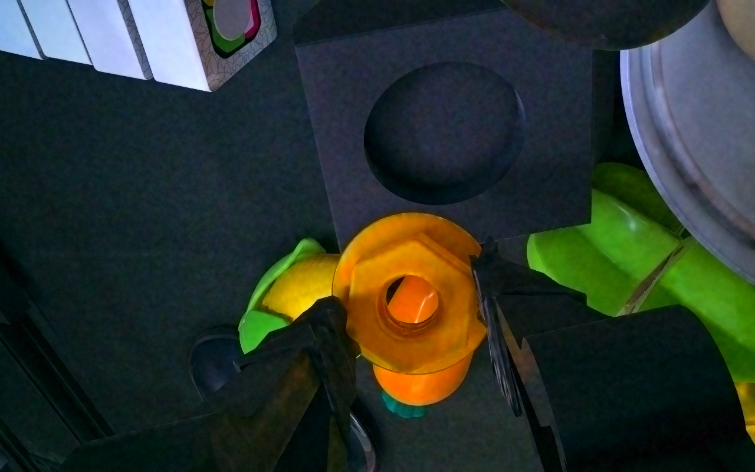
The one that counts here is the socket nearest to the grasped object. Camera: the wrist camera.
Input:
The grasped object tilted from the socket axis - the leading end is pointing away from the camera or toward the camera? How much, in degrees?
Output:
31° away
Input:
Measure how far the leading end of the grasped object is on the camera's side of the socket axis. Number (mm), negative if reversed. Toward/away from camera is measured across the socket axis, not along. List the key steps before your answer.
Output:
Leading end at [413, 294], socket at [445, 137]
Gap along the axis ≈ 27.3 mm
Pushed straight in, it lands at [396, 218]
Its miss has a component of 64.8 px away from the camera
Scale that way ≈ 3.63 px/mm
Offset = 64.8 / 3.63 = 17.9 mm
Answer: -17.9
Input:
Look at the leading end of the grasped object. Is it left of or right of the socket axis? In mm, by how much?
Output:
15.7 mm left
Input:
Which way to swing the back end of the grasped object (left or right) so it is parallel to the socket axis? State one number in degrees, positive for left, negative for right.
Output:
-4
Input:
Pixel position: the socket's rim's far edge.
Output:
[461, 201]
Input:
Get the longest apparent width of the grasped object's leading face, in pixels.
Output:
164
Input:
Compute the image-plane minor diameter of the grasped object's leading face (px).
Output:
159
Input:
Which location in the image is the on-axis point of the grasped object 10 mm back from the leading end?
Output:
[410, 304]
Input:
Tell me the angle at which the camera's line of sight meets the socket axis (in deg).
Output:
32
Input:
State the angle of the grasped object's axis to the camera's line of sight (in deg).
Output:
13
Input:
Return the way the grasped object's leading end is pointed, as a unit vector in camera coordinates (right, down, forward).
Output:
[0.11, -0.14, 0.98]
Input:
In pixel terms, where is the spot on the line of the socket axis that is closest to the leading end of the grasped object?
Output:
[470, 207]
